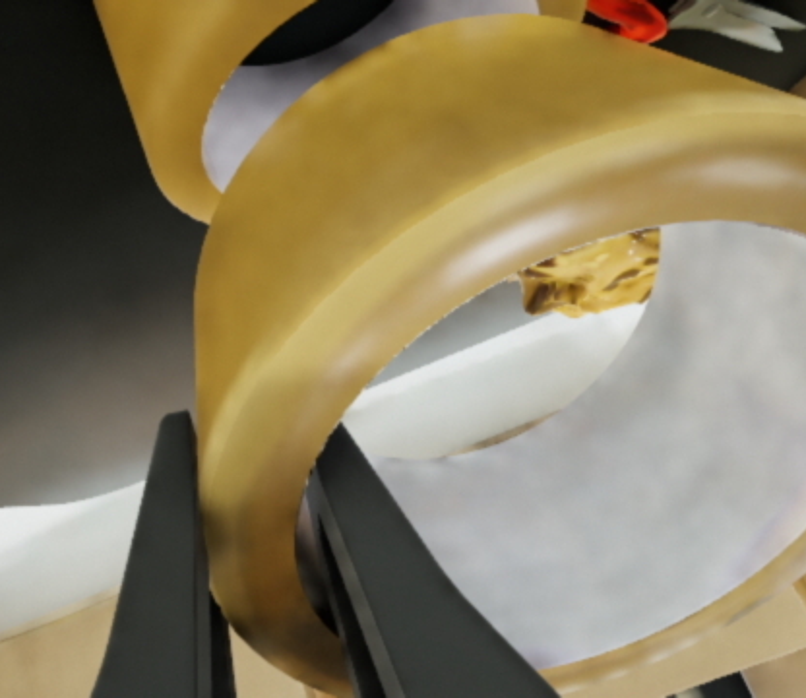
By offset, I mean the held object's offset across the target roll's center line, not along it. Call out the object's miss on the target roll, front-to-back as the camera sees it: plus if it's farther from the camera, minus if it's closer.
-9.3 mm
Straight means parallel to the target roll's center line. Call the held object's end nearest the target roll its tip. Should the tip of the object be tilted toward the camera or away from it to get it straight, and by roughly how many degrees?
Toward the camera, 39°
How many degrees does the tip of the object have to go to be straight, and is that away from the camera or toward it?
39°, toward the camera
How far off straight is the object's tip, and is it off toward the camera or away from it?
39°, away from the camera
